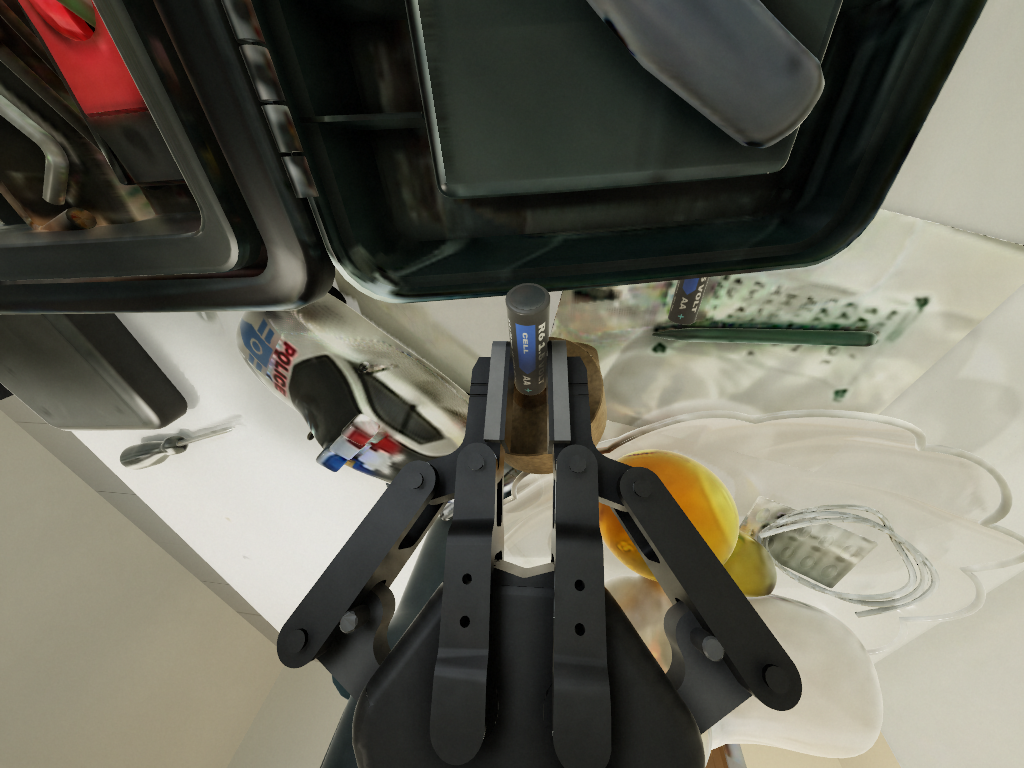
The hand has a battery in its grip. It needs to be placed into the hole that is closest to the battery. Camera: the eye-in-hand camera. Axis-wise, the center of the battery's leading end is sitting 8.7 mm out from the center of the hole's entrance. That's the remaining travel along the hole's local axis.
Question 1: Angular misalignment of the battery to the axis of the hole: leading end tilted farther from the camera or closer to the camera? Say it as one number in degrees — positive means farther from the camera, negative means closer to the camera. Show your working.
Leading end at x=530, y=383
30 mm back along its center line: x=529, y=338
If it were straight, that would be at x=510, y=339
The difference has a component of 5.2 px closer to the camera
At about 2.03 px/mm, that's 5.2 / 2.03 = 2.6 mm
Its back end leans asin(2.6 / 30) = 5° that way, so its leading end points farther from the camera
Final answer: 5
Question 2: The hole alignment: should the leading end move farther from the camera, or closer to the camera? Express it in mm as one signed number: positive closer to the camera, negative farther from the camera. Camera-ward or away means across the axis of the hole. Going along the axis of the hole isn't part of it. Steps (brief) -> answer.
Leading end at x=530, y=383, hole at x=532, y=389
Gap along the axis ≈ 8.7 mm
Pushed straight in, it lands at x=535, y=393
Its miss has a component of 4.9 px closer to the camera
Scale that way ≈ 1.81 px/mm
Offset = 4.9 / 1.81 = 2.7 mm
Final answer: -2.7
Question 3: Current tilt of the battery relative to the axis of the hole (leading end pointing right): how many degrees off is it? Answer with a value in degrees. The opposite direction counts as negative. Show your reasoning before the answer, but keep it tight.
Leading end at x=530, y=383
30 mm back along its center line: x=529, y=338
If it were straight, that would be at x=510, y=339
The difference has a component of 17.9 px right
At about 2.78 px/mm, that's 17.9 / 2.78 = 6.4 mm
Its back end leans asin(6.4 / 30) = 12° that way, so its leading end points left
Final answer: -12
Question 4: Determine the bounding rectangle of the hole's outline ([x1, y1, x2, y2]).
[511, 371, 553, 408]
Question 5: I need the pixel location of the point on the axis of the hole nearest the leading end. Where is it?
x=527, y=379
